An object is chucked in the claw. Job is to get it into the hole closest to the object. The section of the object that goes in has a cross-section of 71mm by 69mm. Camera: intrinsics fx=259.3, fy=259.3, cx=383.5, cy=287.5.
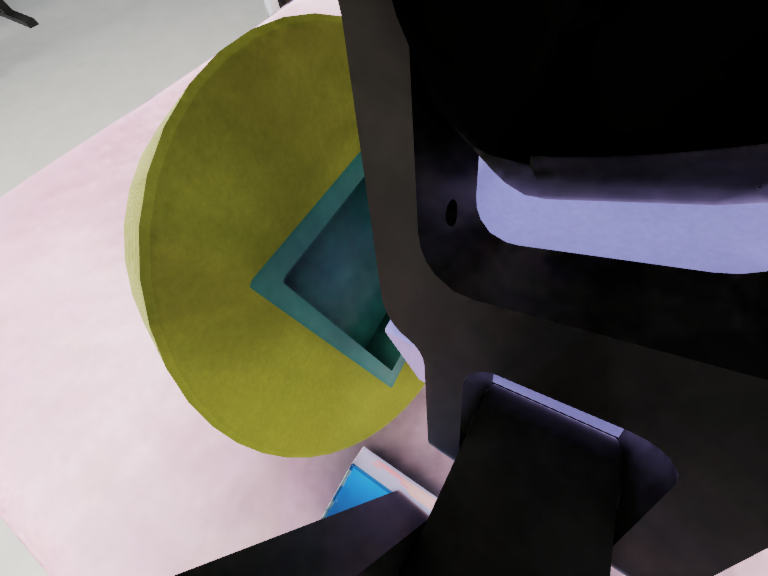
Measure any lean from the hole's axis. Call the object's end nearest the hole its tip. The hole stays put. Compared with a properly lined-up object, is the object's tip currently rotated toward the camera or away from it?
The tip is rotated 16° toward the camera.
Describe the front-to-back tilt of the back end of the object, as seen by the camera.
Leaning away from the camera
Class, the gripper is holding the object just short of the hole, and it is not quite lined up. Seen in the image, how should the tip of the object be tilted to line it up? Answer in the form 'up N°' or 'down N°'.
down 9°
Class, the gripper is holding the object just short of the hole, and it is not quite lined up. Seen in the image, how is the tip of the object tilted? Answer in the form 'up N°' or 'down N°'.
up 9°
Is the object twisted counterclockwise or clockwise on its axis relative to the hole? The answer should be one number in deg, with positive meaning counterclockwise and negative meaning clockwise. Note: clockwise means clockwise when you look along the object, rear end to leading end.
3
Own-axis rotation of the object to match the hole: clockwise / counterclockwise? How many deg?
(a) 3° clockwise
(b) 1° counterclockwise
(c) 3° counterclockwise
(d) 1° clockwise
a
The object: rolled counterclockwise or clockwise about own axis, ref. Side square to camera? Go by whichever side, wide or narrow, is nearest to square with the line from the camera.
clockwise
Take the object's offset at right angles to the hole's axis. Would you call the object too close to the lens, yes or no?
No
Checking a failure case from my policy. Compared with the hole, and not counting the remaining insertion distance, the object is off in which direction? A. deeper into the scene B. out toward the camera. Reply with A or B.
A
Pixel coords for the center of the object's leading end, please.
[445, 280]
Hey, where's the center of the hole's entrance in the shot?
[394, 266]
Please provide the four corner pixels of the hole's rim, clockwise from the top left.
[396, 135], [451, 258], [392, 371], [281, 281]
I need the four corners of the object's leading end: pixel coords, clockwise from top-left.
[485, 131], [472, 260], [418, 379], [378, 329]
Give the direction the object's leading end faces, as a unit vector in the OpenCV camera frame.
[-0.85, -0.33, 0.41]
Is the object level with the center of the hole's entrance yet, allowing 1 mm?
no
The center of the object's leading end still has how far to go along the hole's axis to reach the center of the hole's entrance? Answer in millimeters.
23.2 mm
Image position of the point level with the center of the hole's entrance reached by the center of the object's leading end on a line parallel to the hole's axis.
[397, 272]
